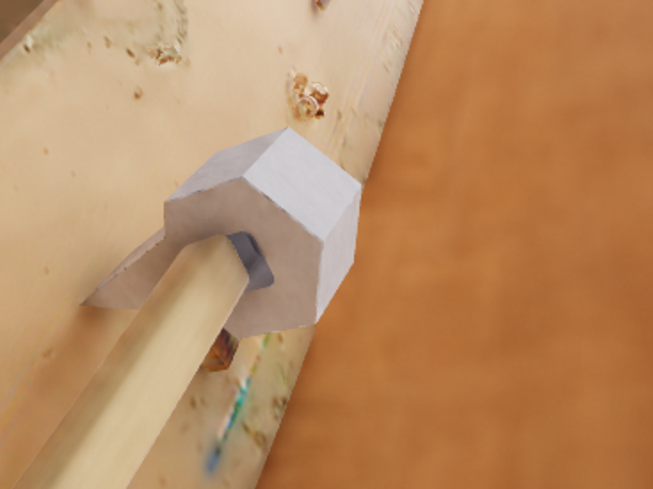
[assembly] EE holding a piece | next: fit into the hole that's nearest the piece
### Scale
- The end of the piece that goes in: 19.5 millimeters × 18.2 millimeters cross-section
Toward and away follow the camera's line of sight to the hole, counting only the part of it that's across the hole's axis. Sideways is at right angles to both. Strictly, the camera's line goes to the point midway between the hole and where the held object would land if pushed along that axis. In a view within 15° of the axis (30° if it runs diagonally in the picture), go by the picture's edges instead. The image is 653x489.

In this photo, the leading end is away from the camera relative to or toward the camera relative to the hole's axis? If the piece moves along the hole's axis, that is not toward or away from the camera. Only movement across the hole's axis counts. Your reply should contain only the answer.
away

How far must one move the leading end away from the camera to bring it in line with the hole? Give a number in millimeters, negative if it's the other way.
-3.4

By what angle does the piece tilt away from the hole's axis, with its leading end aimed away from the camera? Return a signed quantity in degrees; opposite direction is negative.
5

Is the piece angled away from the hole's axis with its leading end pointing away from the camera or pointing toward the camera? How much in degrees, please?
away, 5 degrees

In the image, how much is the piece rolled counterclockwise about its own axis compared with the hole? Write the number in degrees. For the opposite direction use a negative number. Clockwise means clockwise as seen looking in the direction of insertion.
0

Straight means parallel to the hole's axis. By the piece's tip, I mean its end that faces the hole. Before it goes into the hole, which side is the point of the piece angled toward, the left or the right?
It's angled toward the left.

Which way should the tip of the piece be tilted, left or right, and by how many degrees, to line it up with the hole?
Right, 4 degrees
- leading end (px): (218, 261)
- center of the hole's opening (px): (239, 263)
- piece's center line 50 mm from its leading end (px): (161, 348)
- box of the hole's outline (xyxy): [201, 228, 278, 296]
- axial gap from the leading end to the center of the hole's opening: 1.8 mm
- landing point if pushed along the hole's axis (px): (220, 258)
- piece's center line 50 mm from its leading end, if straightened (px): (143, 349)
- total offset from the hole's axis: 6.6 mm
